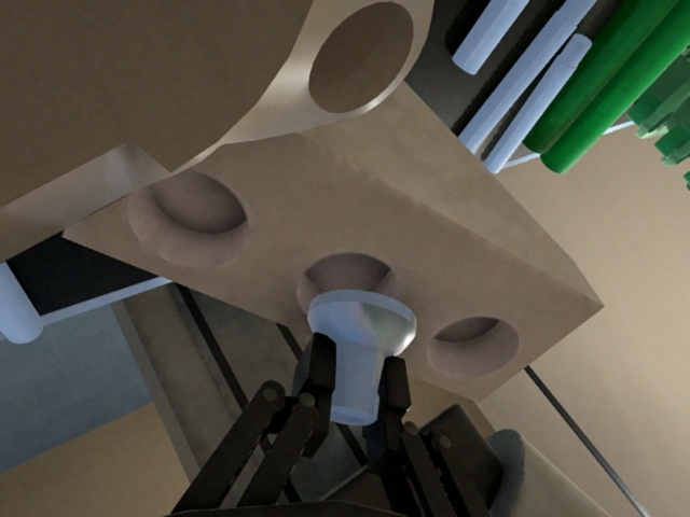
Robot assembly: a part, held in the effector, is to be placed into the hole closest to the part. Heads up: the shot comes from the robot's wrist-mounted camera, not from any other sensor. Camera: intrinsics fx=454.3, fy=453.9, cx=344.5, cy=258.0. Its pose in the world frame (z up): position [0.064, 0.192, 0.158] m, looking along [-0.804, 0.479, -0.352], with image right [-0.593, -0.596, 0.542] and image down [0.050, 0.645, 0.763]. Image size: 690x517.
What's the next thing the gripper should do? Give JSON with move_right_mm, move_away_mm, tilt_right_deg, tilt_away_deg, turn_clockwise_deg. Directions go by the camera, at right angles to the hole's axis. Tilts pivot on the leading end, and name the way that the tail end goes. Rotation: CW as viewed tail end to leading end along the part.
{"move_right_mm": -4.5, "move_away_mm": -0.1, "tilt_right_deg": 12, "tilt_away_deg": -19, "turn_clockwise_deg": 0}
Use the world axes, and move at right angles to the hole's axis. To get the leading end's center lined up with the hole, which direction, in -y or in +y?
+y
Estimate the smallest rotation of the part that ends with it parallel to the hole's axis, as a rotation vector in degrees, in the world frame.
[17, 3, -15]
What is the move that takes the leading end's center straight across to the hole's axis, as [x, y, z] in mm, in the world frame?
[2.6, 2.8, -2.3]
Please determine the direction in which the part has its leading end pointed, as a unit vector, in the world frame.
[-0.56, -0.38, -0.73]
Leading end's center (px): (362, 316)
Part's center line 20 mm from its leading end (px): (353, 375)
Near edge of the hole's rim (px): (345, 252)
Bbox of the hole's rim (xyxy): [296, 252, 399, 329]
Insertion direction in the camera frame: [-0.02, -0.61, 0.79]
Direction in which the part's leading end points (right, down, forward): [0.16, -0.83, 0.53]
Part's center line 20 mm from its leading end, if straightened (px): (366, 364)
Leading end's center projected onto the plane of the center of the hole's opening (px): (360, 293)
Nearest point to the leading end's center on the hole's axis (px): (348, 316)
